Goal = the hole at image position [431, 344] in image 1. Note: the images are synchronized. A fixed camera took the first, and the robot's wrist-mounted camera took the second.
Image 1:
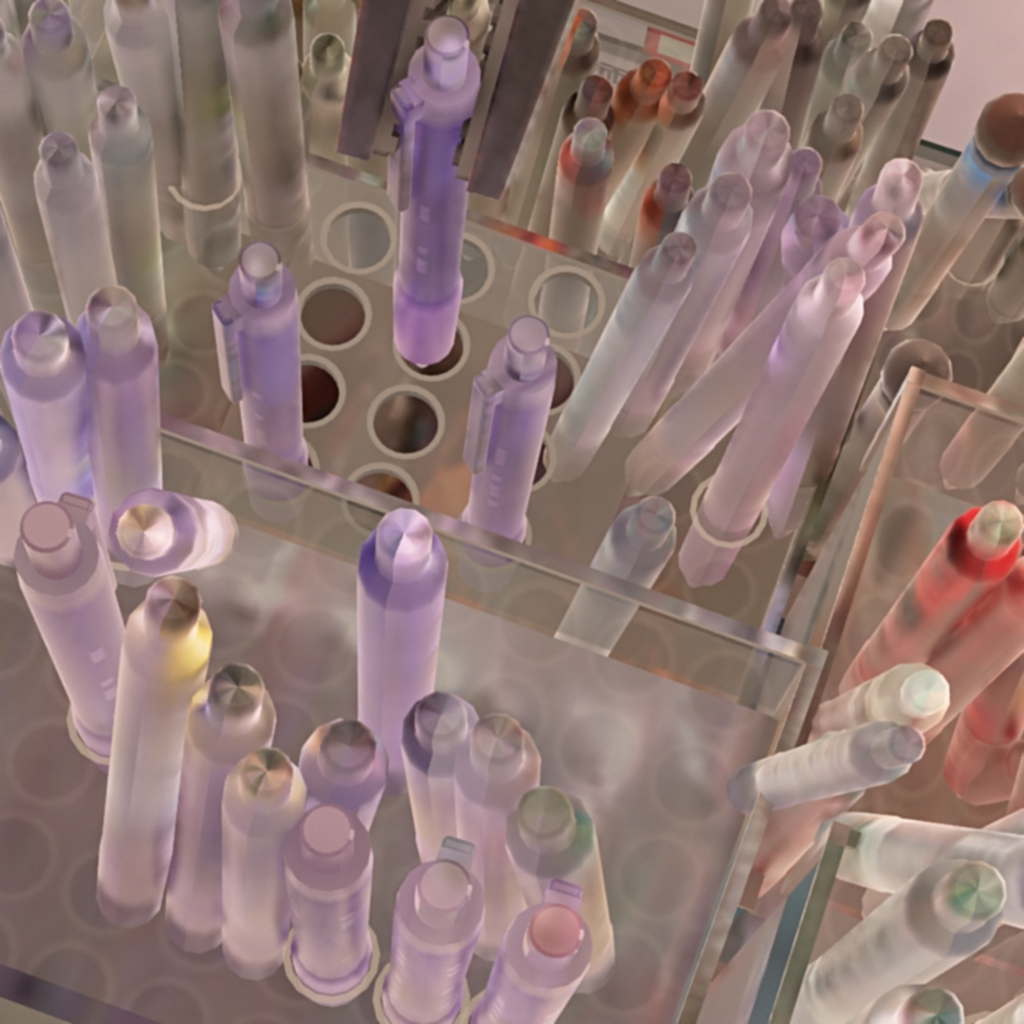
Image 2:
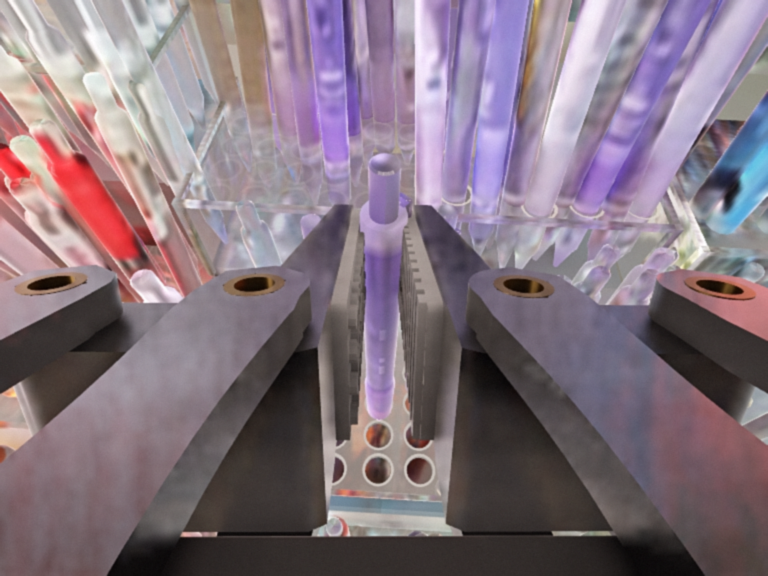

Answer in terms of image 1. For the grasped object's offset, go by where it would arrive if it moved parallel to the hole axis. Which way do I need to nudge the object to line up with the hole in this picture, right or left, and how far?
Right, 1 mm

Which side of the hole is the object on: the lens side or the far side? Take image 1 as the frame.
the lens side
